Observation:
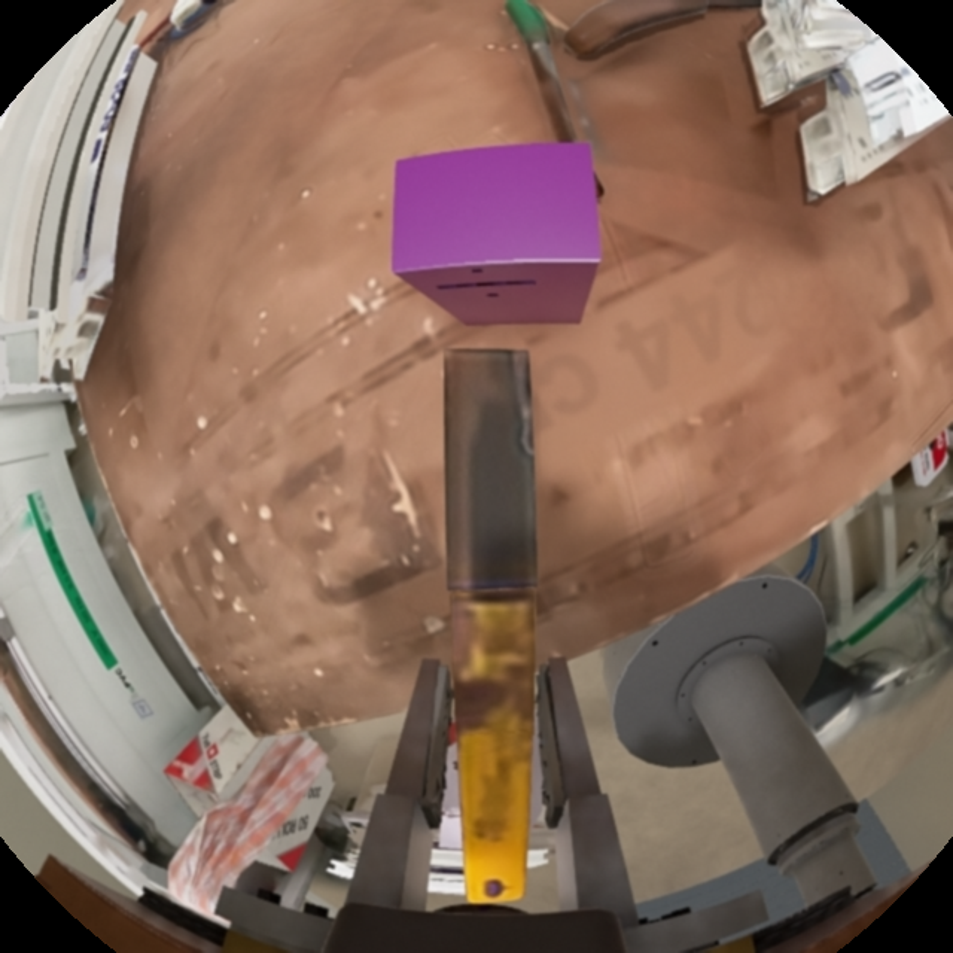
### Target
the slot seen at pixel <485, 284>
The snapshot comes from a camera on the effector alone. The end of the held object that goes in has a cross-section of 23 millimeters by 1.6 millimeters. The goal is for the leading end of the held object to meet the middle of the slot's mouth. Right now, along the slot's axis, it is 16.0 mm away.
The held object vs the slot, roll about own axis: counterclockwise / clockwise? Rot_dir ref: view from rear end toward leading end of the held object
clockwise
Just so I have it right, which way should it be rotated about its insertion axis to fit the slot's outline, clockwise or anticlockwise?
Anticlockwise
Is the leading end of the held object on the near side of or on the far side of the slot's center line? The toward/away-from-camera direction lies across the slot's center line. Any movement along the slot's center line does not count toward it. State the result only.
far side
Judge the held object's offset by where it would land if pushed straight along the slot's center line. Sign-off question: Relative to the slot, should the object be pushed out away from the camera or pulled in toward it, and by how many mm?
In toward the camera, 8.5 mm
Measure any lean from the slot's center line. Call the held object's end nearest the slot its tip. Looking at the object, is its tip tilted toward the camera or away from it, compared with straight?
away
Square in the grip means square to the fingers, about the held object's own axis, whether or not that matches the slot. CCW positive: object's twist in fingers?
-7°
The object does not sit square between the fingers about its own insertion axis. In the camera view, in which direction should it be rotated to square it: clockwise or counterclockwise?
Counterclockwise
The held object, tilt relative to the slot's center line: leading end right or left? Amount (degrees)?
1° left
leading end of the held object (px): (486, 349)
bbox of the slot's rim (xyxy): [435, 280, 536, 289]
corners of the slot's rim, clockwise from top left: (435, 285), (535, 280), (536, 284), (439, 289)
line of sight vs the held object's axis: 67°
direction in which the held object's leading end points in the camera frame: [-0.02, -1.00, 0.09]
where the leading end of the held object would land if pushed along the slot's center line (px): (485, 292)
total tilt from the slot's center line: 16°
